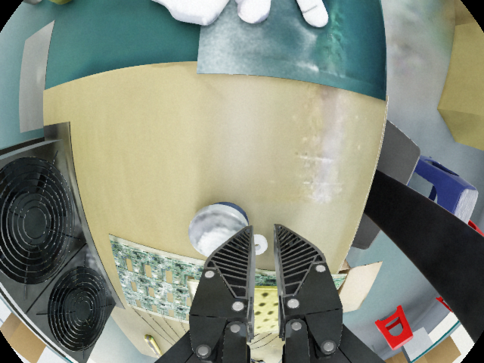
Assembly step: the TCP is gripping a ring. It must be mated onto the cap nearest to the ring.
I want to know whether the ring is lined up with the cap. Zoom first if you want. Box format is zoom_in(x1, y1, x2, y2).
zoom_in(170, 130, 360, 320)
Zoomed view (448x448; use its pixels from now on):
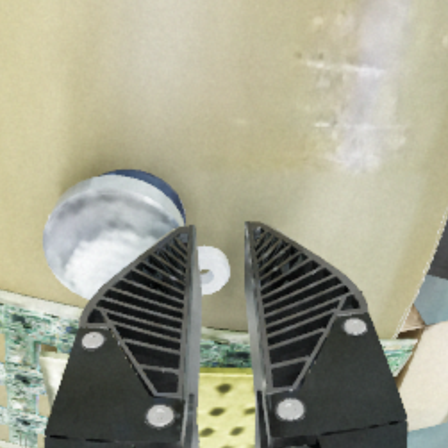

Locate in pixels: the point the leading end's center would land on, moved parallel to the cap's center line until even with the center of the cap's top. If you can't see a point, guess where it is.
(201, 258)

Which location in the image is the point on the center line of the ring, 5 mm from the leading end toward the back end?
(204, 277)

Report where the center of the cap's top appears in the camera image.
(113, 253)

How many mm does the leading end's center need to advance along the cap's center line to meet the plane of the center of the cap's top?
4.7 mm

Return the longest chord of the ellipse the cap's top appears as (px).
146

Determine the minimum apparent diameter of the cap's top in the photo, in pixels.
116

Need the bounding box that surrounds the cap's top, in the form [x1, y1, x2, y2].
[41, 189, 186, 307]

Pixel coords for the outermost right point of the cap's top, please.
(187, 257)

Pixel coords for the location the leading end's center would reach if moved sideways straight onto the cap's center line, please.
(111, 262)

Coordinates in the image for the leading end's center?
(202, 267)

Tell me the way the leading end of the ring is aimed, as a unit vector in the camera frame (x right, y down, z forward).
[-0.06, -0.33, 0.94]

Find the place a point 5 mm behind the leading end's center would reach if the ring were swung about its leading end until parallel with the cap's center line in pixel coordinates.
(203, 277)
